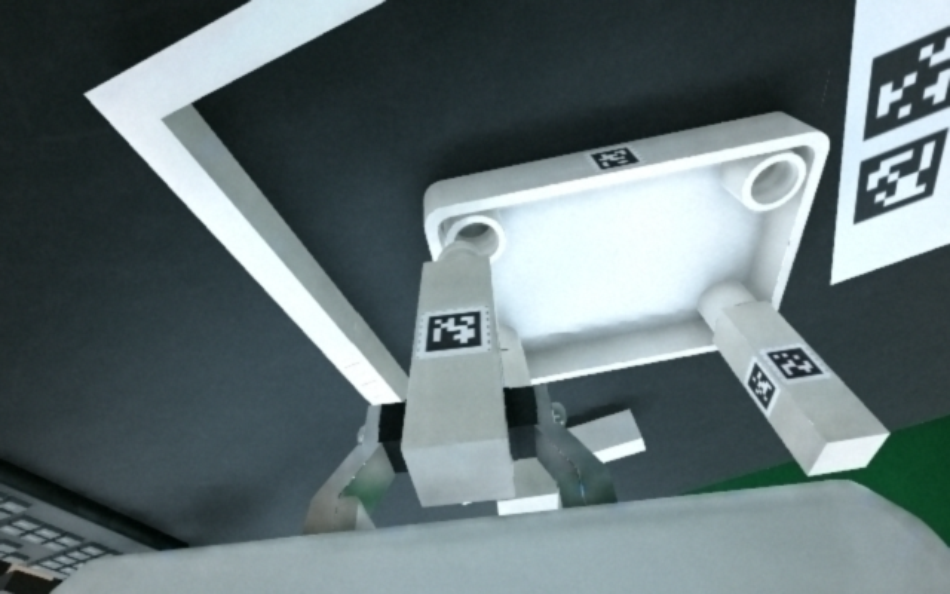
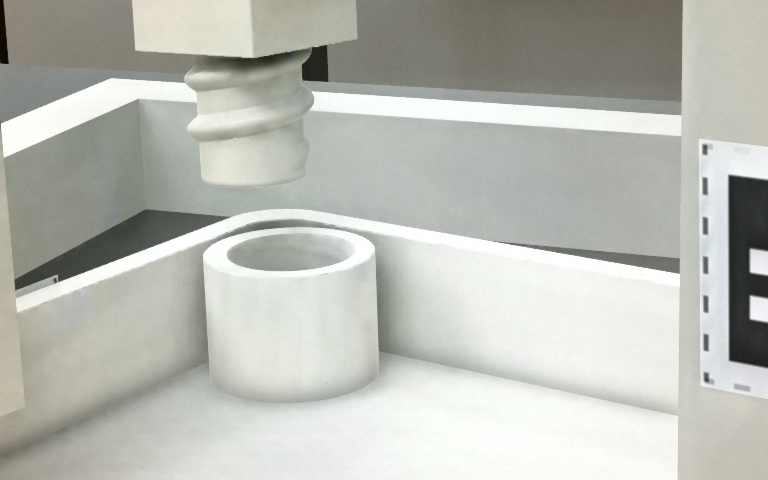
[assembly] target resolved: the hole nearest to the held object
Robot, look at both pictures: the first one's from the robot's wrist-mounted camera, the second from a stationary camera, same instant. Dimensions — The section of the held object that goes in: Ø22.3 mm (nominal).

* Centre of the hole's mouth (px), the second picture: [290, 251]
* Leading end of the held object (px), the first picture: [460, 257]
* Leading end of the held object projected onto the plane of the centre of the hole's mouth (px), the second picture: [257, 242]
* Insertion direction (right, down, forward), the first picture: [-0.09, -0.62, 0.78]
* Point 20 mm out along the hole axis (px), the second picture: [285, 149]
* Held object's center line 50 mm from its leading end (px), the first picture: [461, 317]
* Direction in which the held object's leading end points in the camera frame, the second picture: [0.04, 0.98, 0.21]
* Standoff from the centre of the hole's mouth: 12.6 mm
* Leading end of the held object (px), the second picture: [254, 179]
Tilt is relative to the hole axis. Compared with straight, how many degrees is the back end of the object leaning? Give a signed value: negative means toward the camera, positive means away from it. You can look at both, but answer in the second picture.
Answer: +5°
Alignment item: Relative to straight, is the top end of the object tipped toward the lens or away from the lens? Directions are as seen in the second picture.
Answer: The top end is tipped 5° away from the lens.
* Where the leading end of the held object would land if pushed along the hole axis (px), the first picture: [459, 244]
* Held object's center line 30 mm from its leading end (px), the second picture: [245, 23]
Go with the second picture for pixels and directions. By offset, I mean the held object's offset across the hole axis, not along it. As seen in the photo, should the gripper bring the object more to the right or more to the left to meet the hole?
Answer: It should bring it more to the right.
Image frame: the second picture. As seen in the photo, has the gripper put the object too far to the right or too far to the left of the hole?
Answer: It has put it too far to the left.
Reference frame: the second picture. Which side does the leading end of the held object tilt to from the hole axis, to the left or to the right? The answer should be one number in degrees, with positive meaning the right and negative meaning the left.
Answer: 0
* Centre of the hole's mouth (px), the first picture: [476, 242]
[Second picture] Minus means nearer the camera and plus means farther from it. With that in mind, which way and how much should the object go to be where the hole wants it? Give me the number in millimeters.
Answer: -7.1 mm
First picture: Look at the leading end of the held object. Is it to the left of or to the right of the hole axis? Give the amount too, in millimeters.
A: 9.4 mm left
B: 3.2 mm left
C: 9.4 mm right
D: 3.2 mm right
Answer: A
